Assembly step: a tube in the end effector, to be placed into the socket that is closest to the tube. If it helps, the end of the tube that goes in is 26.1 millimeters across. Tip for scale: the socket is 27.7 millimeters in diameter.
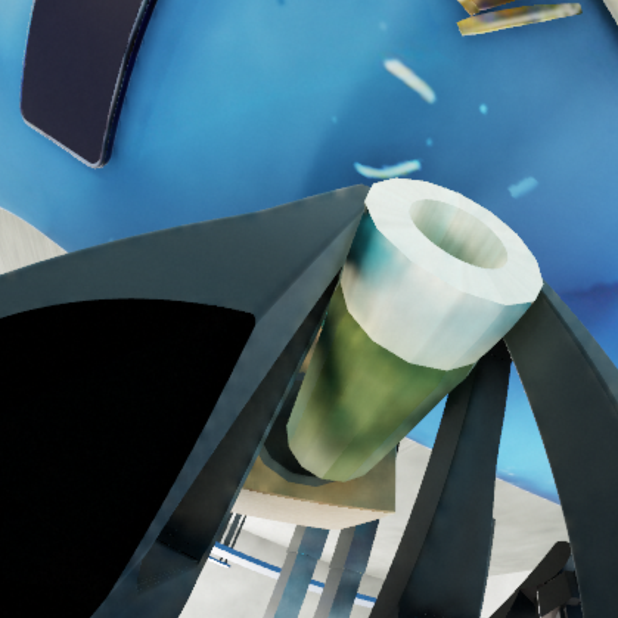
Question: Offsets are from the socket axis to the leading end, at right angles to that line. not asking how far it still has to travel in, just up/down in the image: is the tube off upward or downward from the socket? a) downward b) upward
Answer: a

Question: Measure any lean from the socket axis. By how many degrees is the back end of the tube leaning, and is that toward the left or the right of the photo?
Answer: 7°, toward the left.

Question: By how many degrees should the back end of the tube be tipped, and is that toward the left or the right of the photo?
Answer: 7°, toward the right.

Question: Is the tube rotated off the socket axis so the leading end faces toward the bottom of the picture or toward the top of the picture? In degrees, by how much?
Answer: Down, 3 degrees

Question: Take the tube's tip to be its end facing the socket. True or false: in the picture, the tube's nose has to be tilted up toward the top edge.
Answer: True
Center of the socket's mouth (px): [308, 426]
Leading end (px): [335, 434]
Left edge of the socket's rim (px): [257, 418]
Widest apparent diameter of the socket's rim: 103 px
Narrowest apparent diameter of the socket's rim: 89 px
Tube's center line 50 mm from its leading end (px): [418, 301]
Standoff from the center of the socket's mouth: 2 mm
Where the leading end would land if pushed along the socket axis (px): [332, 437]
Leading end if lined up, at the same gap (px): [311, 423]
